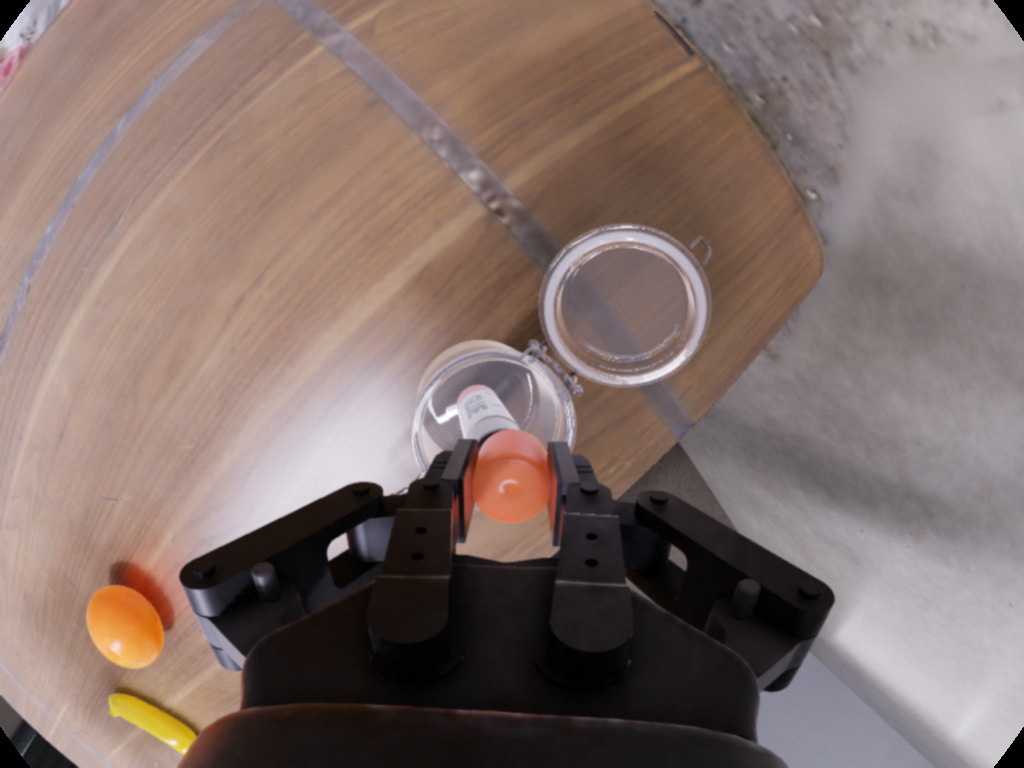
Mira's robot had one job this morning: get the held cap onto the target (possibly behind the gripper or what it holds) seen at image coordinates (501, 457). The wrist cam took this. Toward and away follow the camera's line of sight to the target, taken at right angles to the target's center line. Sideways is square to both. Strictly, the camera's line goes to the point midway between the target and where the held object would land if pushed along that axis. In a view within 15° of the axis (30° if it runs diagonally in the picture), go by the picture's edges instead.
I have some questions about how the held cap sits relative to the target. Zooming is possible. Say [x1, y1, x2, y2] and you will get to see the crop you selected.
[450, 400, 580, 530]
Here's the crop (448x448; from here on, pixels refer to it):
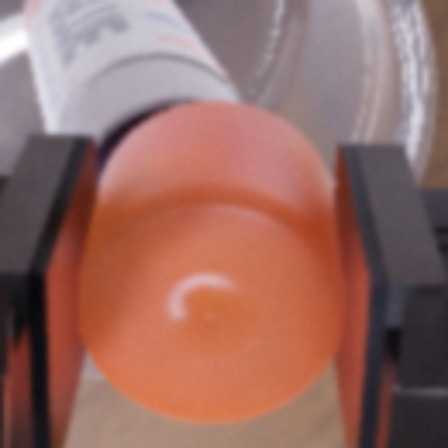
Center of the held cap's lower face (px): [216, 212]
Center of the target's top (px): [176, 197]
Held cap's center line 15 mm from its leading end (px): [212, 270]
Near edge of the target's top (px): [132, 108]
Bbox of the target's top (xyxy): [72, 97, 279, 292]
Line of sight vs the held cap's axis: 24°
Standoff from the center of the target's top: 10 mm

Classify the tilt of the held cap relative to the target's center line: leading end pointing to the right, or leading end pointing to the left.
Right

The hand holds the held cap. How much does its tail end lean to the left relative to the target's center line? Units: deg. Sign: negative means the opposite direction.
12

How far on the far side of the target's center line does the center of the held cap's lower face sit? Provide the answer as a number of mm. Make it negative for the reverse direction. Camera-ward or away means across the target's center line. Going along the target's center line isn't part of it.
0
